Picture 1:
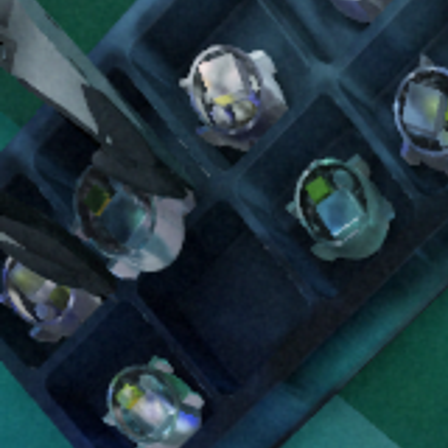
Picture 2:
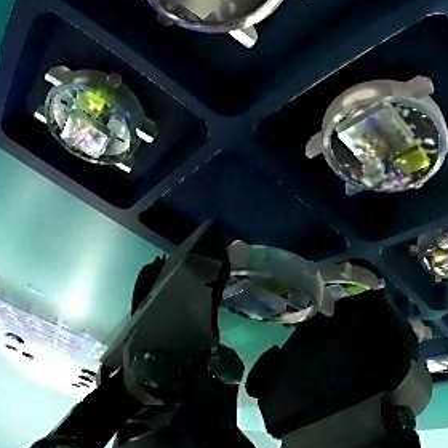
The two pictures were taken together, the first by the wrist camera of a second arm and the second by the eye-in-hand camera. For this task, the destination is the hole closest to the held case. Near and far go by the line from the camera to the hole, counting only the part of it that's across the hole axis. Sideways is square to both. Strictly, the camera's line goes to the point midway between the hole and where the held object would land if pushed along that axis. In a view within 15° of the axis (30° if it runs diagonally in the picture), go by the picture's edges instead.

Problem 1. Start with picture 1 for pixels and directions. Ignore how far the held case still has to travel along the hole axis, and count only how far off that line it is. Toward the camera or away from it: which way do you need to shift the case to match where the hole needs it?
Toward
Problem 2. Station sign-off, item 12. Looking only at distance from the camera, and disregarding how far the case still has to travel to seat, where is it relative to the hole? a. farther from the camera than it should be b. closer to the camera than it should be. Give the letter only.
a
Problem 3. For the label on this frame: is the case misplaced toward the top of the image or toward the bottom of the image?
Top
